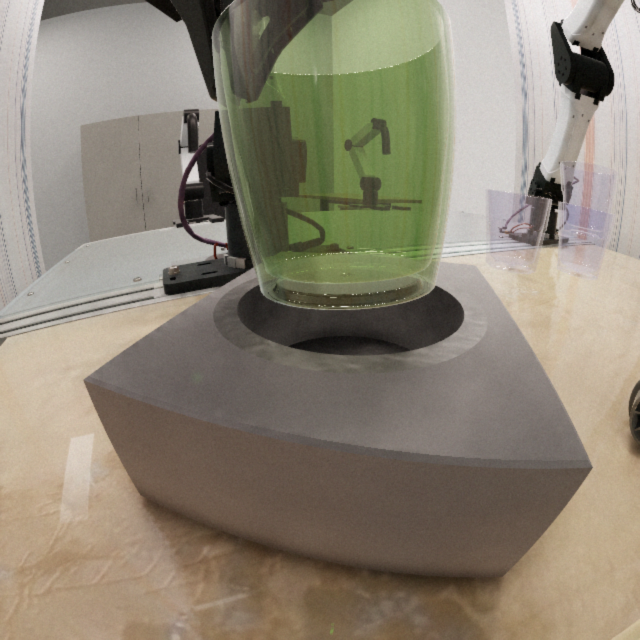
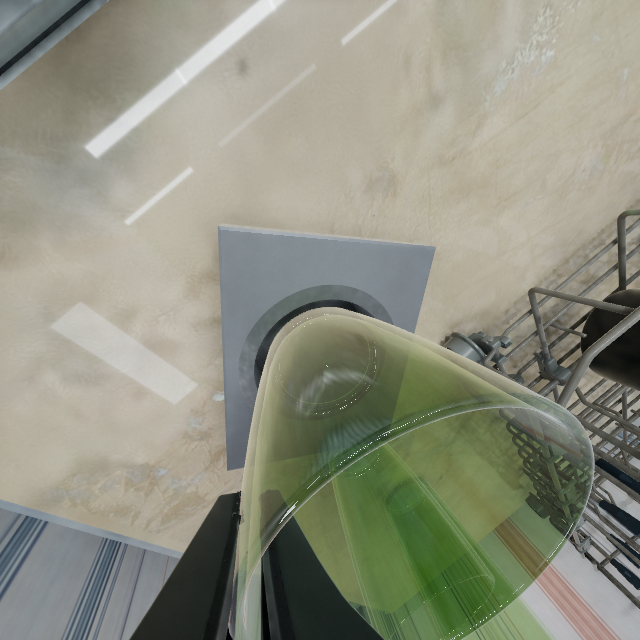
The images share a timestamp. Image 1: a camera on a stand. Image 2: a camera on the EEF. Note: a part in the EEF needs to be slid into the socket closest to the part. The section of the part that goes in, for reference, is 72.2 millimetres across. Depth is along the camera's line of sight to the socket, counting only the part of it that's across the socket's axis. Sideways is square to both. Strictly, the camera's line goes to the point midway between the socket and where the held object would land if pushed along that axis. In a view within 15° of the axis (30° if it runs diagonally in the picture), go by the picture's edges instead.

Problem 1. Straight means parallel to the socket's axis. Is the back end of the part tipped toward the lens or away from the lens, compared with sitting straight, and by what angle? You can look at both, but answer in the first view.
Away from the lens, 3°
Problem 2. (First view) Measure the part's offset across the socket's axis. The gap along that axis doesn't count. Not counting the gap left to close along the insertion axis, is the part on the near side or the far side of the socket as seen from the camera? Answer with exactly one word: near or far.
far
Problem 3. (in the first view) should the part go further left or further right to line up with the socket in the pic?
further right
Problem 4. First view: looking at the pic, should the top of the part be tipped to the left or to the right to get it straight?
right
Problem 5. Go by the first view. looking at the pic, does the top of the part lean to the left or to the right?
left
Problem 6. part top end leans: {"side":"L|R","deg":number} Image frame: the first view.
{"side":"L","deg":3}
